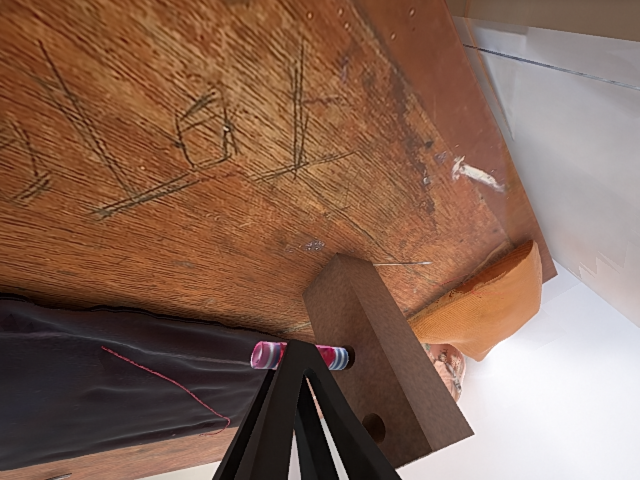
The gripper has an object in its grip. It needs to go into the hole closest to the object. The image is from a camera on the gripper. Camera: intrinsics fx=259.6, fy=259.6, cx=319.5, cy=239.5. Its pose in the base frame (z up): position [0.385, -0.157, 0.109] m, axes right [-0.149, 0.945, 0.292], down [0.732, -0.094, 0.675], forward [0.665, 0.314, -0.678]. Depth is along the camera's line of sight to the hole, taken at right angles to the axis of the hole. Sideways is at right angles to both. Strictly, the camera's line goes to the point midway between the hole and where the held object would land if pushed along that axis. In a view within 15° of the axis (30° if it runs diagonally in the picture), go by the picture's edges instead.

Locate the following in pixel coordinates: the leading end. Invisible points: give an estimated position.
(341, 358)

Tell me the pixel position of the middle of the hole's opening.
(345, 357)

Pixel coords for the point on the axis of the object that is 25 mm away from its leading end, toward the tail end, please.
(303, 356)

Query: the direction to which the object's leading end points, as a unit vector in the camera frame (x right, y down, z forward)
[0.81, 0.27, 0.52]

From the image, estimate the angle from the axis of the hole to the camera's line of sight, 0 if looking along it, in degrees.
47

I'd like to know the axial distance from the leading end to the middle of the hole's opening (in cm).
0.33

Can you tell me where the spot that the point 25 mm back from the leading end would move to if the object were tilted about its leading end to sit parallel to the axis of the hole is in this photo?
(303, 359)

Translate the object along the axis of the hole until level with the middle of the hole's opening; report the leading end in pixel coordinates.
(345, 358)

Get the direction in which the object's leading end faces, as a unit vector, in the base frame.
[0.43, 0.90, 0.07]

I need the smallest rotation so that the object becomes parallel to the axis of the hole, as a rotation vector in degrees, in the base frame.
[-3, 2, 0]

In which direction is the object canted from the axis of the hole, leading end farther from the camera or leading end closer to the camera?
Closer

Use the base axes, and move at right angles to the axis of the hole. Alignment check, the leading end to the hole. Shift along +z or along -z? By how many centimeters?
0.05 cm -z

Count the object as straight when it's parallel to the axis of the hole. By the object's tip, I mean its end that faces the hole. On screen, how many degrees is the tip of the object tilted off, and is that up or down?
3°, down

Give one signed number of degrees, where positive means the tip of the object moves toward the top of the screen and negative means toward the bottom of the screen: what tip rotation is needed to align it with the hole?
3
